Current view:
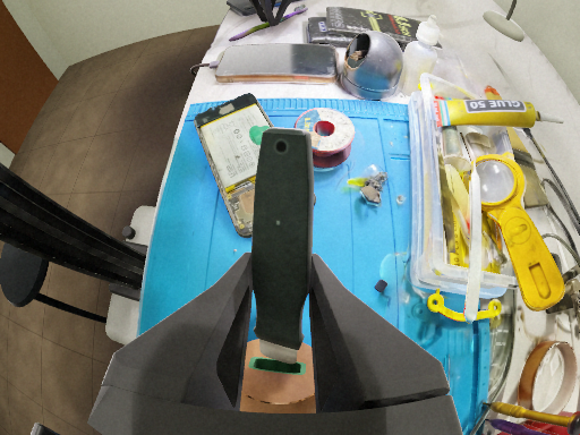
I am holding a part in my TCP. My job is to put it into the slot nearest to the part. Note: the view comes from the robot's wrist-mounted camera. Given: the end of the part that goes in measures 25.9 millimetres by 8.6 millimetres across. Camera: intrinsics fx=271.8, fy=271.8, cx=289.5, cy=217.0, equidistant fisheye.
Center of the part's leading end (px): (277, 360)
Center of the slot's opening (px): (277, 365)
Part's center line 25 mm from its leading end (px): (278, 330)
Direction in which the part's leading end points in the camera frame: [-0.05, 0.92, 0.38]
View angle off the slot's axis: 47°
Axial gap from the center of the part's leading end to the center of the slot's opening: 5.1 mm
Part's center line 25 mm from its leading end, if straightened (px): (279, 324)

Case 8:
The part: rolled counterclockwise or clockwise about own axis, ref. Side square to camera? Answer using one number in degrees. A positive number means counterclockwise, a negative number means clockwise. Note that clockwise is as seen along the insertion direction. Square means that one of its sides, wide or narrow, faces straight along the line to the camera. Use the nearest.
-20

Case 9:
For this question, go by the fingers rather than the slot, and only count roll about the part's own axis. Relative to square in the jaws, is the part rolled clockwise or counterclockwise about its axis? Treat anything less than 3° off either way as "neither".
Clockwise

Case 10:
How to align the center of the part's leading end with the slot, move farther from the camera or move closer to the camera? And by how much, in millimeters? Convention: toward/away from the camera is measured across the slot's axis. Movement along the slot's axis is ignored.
0.6 mm farther

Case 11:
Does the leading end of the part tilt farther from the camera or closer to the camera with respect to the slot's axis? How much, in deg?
11° farther

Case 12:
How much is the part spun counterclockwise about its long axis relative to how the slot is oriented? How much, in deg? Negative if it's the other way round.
-13

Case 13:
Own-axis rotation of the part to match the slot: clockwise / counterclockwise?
Counterclockwise

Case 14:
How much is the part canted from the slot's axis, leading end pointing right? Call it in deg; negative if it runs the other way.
0

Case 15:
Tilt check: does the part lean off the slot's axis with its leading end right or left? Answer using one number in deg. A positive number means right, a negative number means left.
0
